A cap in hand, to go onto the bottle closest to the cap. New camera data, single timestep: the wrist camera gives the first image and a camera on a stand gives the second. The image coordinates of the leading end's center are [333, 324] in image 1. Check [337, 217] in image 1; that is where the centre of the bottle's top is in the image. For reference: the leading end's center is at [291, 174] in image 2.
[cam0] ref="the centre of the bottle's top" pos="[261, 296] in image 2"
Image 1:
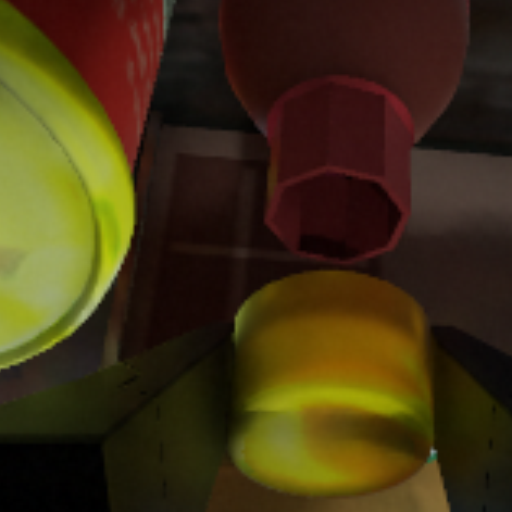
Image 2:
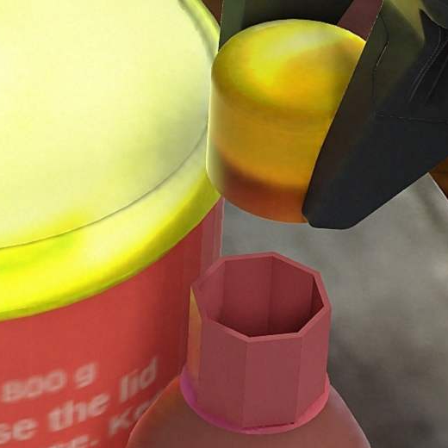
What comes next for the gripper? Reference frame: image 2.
Shift the cap 4 mm left and 2 mm to the near side. Then guide it straight on.
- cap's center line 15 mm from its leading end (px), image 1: [331, 395]
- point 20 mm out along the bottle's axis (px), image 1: [333, 297]
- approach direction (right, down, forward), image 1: [-0.01, -0.80, 0.60]
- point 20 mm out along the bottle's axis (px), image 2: [266, 219]
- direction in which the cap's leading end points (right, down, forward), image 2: [-0.04, 0.75, 0.67]
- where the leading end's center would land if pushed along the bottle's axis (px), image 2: [283, 290]
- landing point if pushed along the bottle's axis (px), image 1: [338, 200]

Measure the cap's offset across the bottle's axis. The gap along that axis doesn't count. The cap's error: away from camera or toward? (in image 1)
Toward the camera.

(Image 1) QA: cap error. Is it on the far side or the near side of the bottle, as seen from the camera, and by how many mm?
Near side, 5 mm
